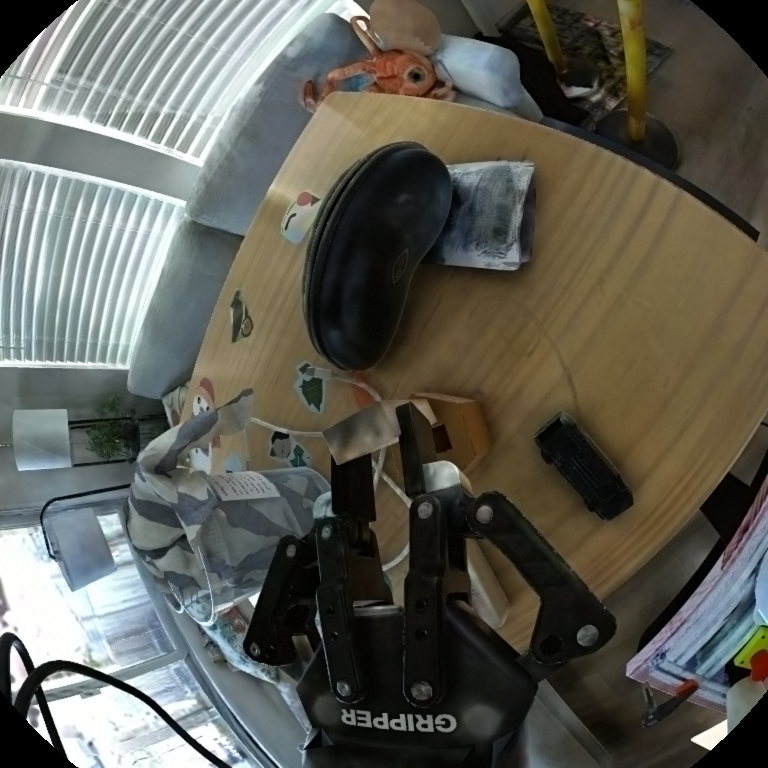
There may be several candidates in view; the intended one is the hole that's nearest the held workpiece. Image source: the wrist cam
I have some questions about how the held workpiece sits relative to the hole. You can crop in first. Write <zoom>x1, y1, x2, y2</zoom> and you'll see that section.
<zoom>290, 320, 540, 570</zoom>
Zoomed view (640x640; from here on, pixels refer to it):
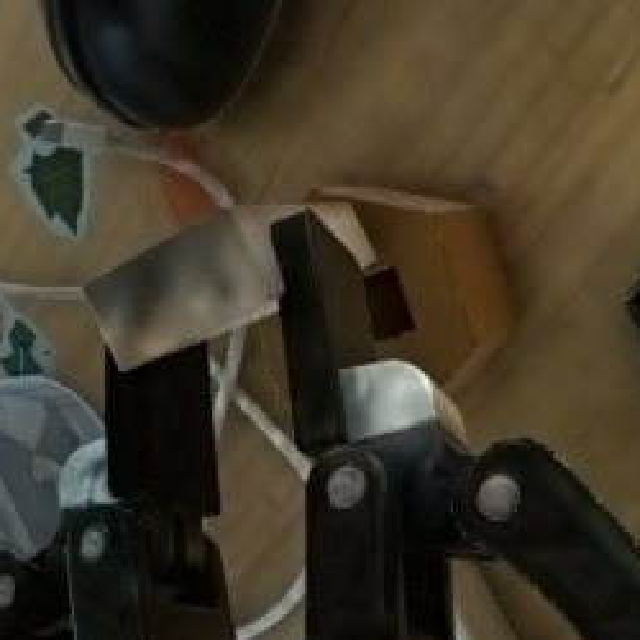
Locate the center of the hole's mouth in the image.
[351, 315]
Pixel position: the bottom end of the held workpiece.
[313, 257]
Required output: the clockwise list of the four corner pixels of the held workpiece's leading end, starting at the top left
[250, 255], [349, 201], [378, 259], [277, 311]
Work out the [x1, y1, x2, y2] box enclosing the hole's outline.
[291, 262, 416, 364]
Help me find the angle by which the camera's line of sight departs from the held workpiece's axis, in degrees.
16
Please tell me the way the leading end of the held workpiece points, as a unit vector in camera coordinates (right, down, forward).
[0.35, 0.04, 0.94]
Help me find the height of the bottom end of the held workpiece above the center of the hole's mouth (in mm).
6.5
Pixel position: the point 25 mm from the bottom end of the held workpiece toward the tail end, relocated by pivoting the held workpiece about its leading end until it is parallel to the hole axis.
[251, 268]
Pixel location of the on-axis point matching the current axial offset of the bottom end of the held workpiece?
[338, 319]
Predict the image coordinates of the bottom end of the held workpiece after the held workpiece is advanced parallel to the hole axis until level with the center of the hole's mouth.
[327, 255]
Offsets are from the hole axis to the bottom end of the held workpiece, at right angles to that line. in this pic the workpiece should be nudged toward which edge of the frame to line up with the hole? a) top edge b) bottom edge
b
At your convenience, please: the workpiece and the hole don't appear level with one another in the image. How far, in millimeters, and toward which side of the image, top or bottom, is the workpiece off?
Toward the top, 14.7 mm
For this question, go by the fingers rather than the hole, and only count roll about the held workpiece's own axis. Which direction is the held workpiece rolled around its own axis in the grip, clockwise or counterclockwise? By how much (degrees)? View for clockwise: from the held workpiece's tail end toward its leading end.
8° counterclockwise
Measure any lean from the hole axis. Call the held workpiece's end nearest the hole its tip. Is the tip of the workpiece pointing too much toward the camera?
No
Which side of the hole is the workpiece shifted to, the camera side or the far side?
The far side, 2.6 mm.
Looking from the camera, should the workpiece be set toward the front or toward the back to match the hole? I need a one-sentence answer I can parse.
It should be set toward the front.
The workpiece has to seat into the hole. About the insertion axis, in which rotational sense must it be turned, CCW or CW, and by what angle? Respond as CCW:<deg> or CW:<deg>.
CW:8
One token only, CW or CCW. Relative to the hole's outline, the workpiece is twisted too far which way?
CCW
